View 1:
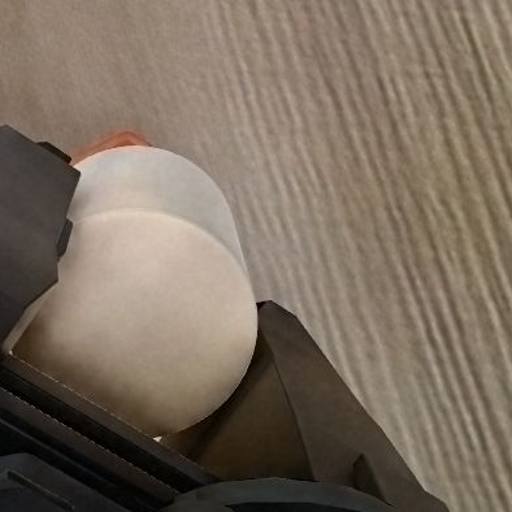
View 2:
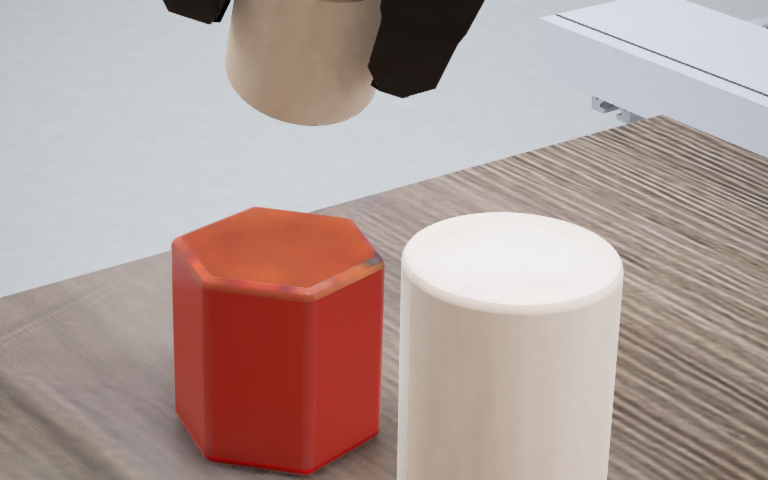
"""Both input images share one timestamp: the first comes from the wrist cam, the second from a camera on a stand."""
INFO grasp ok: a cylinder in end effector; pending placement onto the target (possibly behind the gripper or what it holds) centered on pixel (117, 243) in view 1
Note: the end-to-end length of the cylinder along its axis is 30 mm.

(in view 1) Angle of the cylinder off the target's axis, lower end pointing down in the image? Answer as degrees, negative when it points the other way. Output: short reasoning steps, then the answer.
Lower end at (135, 241)
20 mm back along its center line: (136, 296)
If it were straight, that would be at (133, 228)
The difference has a component of 66.9 px down in the image
At about 8.08 px/mm, that's 66.9 / 8.08 = 8.3 mm
Its top leans asin(8.3 / 20) = 25° that way, so its lower end points up in the image
=> -25
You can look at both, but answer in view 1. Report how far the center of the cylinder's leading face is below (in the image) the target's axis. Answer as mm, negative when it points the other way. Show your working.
Lower end at (135, 241), target at (117, 243)
Gap along the axis ≈ 36.3 mm
Pushed straight on, it lands at (138, 258)
Its miss has a component of 14.4 px down in the image
Scale that way ≈ 5.54 px/mm
Offset = 14.4 / 5.54 = 2.6 mm
=> 2.6
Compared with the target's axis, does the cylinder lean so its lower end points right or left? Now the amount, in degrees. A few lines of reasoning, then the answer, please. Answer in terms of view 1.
Lower end at (135, 241)
20 mm back along its center line: (136, 296)
If it were straight, that would be at (133, 228)
The difference has a component of 3.8 px right
At about 8.05 px/mm, that's 3.8 / 8.05 = 0.5 mm
Its top leans asin(0.5 / 20) = 1° that way, so its lower end points left
=> 1 degree left
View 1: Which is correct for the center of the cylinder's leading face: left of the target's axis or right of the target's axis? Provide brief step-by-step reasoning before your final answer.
Lower end at (135, 241), target at (117, 243)
Gap along the axis ≈ 36.3 mm
Pushed straight on, it lands at (138, 258)
Its miss has a component of 20.9 px right
Scale that way ≈ 5.53 px/mm
Offset = 20.9 / 5.53 = 3.8 mm
=> Right
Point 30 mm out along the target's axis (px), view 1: (111, 227)
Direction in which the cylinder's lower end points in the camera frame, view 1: [-0.05, -0.24, 0.97]
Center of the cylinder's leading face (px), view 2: (300, 73)
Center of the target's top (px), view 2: (277, 245)
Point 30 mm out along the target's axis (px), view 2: (277, 101)
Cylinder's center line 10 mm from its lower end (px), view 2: (309, 33)
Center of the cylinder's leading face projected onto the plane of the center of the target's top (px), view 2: (299, 248)
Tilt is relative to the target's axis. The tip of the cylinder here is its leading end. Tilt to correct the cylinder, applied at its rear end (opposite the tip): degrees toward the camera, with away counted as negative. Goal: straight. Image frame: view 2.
-23°
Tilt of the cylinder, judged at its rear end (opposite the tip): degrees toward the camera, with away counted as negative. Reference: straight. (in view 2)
23°
